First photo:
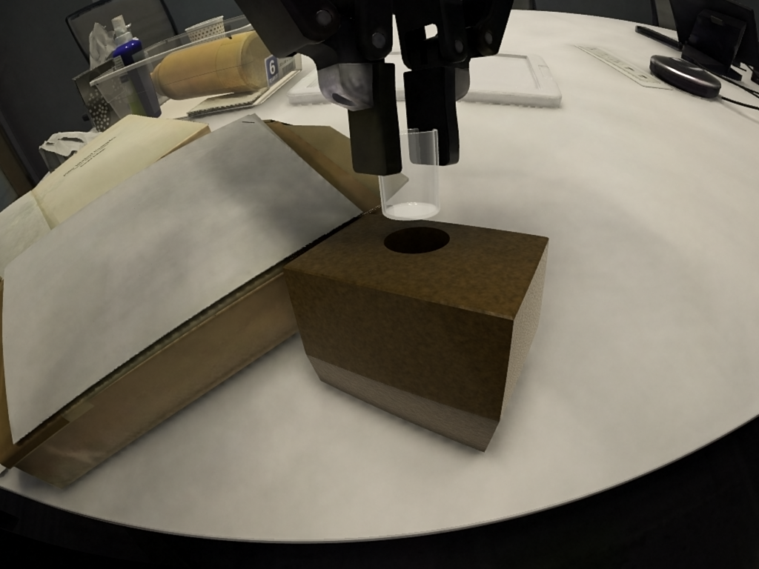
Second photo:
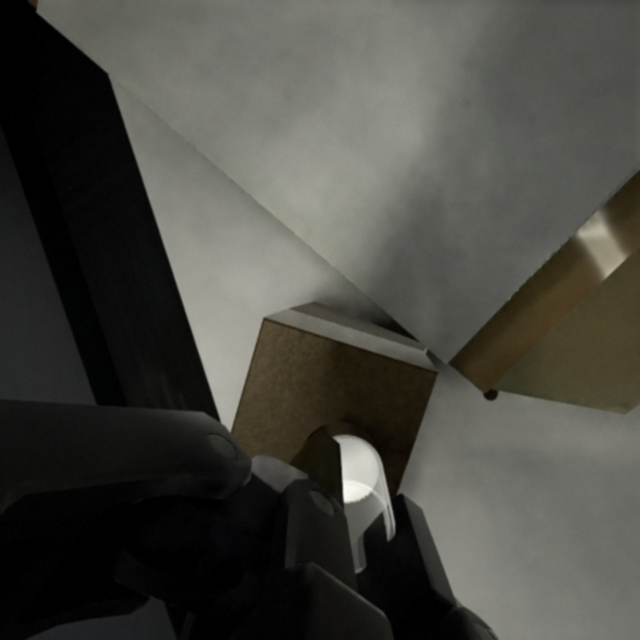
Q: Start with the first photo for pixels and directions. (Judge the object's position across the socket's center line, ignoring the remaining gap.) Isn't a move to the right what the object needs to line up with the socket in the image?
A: Yes
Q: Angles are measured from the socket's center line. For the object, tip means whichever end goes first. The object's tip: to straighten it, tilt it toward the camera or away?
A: Away, by 2.9°.
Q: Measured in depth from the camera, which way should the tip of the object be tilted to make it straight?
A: Away from the camera
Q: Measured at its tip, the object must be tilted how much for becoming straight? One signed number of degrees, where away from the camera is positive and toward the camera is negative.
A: +2.9°
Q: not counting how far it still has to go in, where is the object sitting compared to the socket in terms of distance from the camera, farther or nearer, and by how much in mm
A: farther, 2.6 mm
